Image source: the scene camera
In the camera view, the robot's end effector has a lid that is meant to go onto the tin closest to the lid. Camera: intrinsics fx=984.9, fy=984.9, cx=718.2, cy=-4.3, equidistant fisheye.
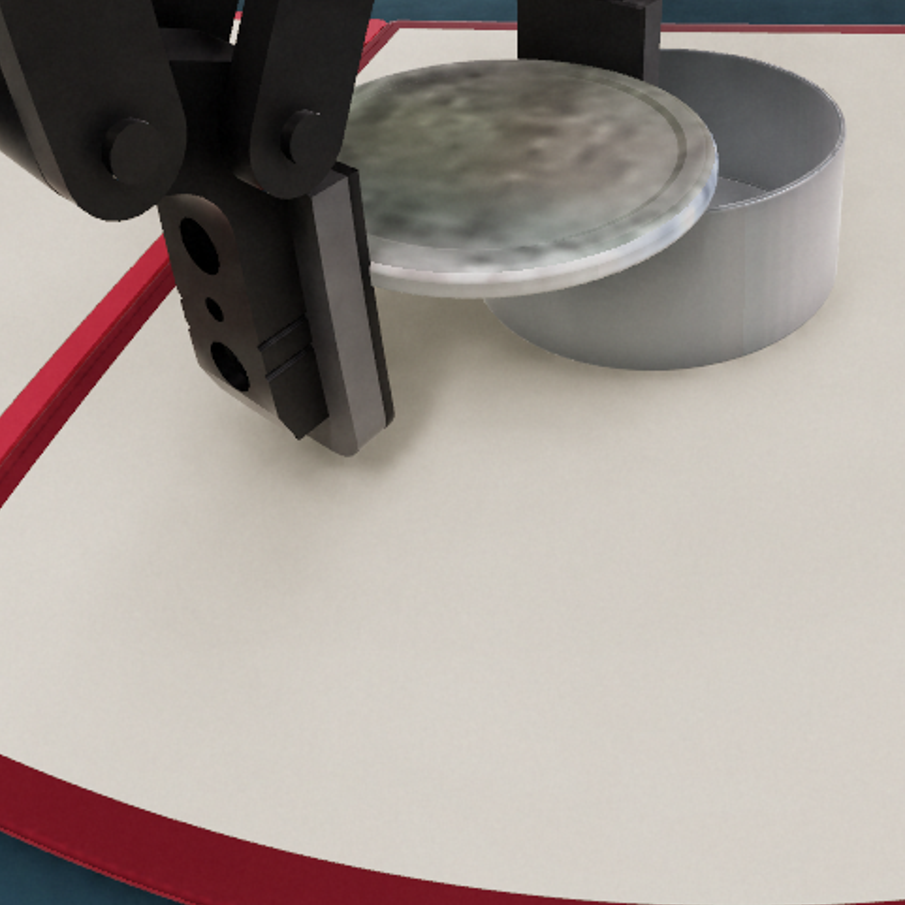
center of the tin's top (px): (652, 116)
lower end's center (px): (491, 166)
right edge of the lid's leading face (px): (714, 158)
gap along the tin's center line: 2.7 mm
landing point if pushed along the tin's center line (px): (492, 184)

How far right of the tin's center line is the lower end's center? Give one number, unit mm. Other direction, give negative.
-22.7

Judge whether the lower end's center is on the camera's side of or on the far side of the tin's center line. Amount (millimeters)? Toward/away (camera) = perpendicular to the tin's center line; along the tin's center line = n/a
camera's side, 18.2 mm

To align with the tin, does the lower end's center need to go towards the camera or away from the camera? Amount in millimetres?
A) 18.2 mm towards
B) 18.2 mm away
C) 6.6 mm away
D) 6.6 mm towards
B
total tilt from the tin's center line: 2°
